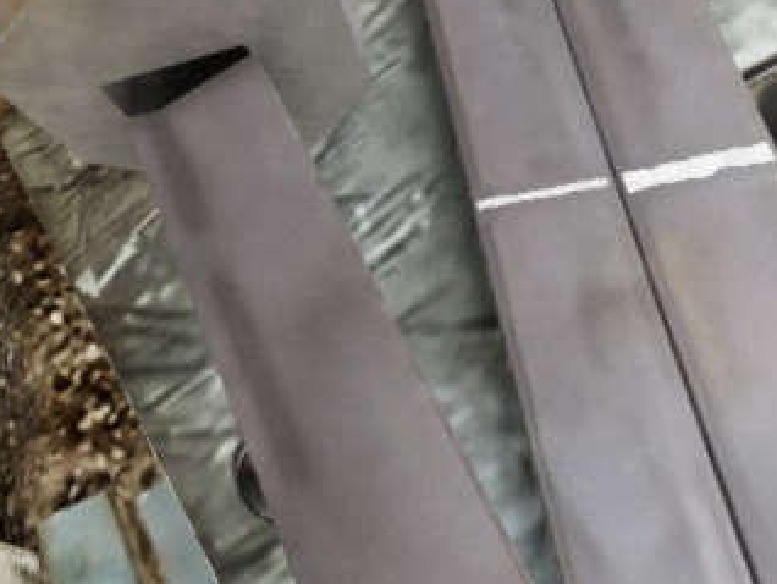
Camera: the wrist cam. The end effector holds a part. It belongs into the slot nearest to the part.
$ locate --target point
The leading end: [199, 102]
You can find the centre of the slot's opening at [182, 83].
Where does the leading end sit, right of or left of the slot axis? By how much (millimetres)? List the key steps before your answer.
Leading end at [199, 102], slot at [182, 83]
Gap along the axis ≈ 4.2 mm
Pushed straight in, it lands at [198, 82]
Its miss has a component of 15.7 px right
Scale that way ≈ 5.7 px/mm
Offset = 15.7 / 5.7 = 2.8 mm
So: 2.8 mm right

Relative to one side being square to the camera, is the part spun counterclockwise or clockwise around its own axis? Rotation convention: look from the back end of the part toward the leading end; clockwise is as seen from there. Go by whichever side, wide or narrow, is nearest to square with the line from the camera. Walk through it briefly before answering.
Across its leading end, its midline runs from [140, 138] to [260, 64]
Square to the camera, that would run from [134, 131] to [264, 73]
So it's rolled about 12° counterclockwise
So: counterclockwise

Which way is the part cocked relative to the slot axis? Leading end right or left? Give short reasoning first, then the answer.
Leading end at [199, 102]
50 mm back along its center line: [320, 375]
If it were straight, that would be at [214, 403]
The difference has a component of 105.5 px right
At about 7.21 px/mm, that's 105.5 / 7.21 = 14.6 mm
Its back end leans asin(14.6 / 50) = 17° that way, so its leading end points left
So: left

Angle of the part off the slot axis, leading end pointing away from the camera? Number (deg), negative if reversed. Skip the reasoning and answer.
+5

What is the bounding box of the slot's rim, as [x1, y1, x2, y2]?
[97, 44, 266, 117]

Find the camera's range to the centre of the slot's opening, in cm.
12.2 cm
